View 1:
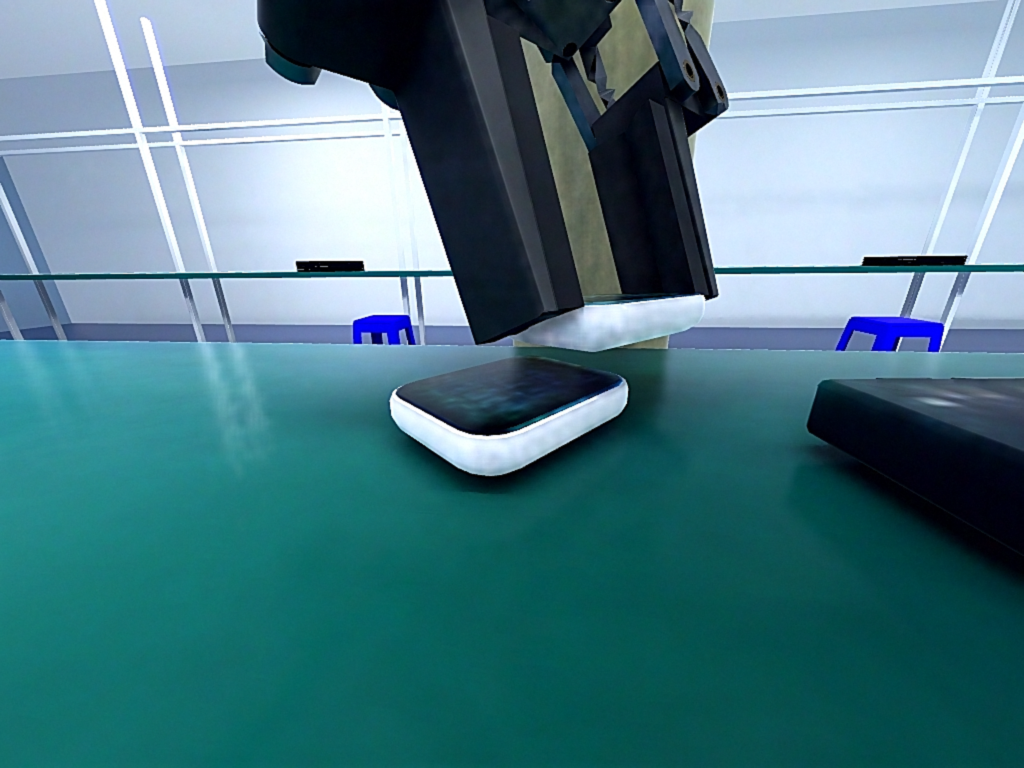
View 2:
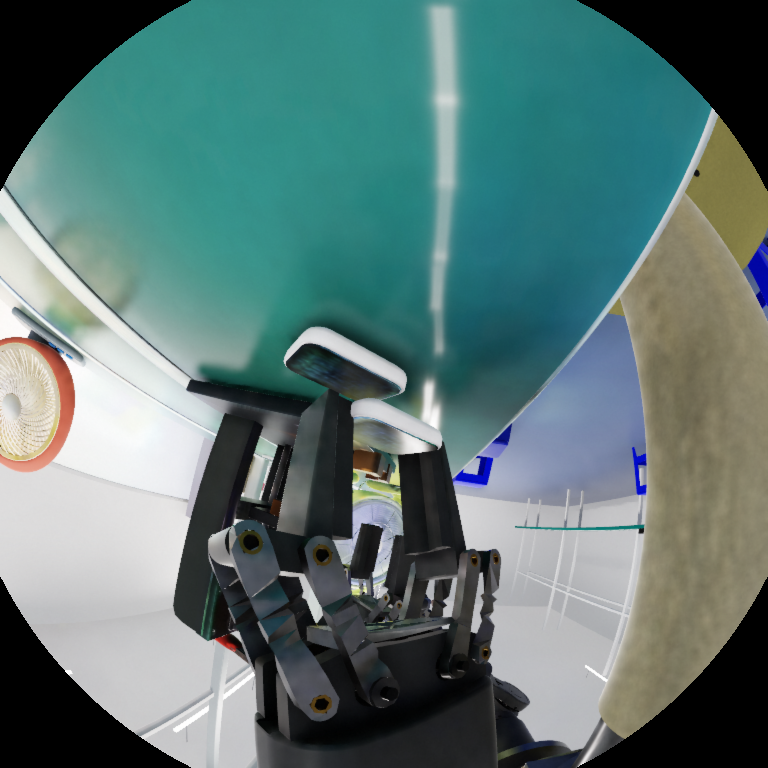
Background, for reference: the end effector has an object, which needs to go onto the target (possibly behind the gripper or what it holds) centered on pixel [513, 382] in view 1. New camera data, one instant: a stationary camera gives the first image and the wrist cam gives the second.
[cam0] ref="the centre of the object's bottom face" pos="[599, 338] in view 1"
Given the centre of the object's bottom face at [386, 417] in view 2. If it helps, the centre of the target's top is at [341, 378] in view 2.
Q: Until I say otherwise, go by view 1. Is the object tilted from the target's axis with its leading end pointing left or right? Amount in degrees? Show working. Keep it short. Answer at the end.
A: Leading end at [599, 338]
10 mm back along its center line: [600, 300]
If it were straight, that would be at [602, 300]
The difference has a component of 1.8 px left
At about 3.98 px/mm, that's 1.8 / 3.98 = 0.5 mm
Its back end leans asin(0.5 / 10) = 3° that way, so its leading end points right
=> 3° right

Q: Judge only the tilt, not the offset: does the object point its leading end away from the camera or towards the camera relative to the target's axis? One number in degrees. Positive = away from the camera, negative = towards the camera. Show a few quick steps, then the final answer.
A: Leading end at [599, 338]
10 mm back along its center line: [600, 300]
If it were straight, that would be at [602, 300]
The difference has a component of 0.3 px away from the camera
At about 0.54 px/mm, that's 0.3 / 0.54 = 0.6 mm
Its back end leans asin(0.6 / 10) = 3° that way, so its leading end points towards the camera
=> -3

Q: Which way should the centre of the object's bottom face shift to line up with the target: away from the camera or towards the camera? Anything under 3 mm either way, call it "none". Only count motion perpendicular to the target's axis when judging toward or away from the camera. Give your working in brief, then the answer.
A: View 1: leading end at [599, 338], target at [513, 382]
View 2: leading end at [386, 417], target at [341, 378]
Let g be the gap along the axis, d the offset away from view 1's camera, and s the offset to the right in view 1
s ≈ 20.4 mm
In view 1 it looks 11.3 mm out along the axis: 0.95 g + 0.31 d - 0.04 s = 11.3
In view 2 it looks 25.3 mm across the axis (right is positive): 0.95 d + 0.31 s = 25.3
Solving: g = 6.2 mm, d = 20.0 mm
=> towards

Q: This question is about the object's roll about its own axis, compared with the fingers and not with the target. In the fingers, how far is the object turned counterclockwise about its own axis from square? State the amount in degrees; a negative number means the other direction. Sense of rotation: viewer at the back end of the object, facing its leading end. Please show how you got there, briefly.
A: Across its leading end, its midline runs from [557, 334] to [653, 344]
Square in the fingers, that would run from [557, 334] to [653, 344]
So it's rolled about 0°
=> 0

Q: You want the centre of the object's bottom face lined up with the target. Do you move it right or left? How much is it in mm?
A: 20.4 mm left

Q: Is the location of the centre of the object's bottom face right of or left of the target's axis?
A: right

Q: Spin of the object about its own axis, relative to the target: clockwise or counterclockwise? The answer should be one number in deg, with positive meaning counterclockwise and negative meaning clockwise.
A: -5
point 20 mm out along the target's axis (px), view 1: [512, 290]
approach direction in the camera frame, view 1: [0.01, 0.95, 0.32]
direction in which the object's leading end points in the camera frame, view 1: [0.05, 0.96, 0.27]
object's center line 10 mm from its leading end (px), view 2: [382, 437]
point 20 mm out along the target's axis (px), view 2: [327, 423]
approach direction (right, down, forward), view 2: [0.22, -0.89, 0.40]
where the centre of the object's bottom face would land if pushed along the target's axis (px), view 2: [389, 405]
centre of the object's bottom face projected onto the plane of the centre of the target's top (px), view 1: [597, 361]

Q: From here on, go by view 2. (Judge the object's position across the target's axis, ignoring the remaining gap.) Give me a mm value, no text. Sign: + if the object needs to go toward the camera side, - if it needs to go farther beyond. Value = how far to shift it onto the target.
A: 15.8
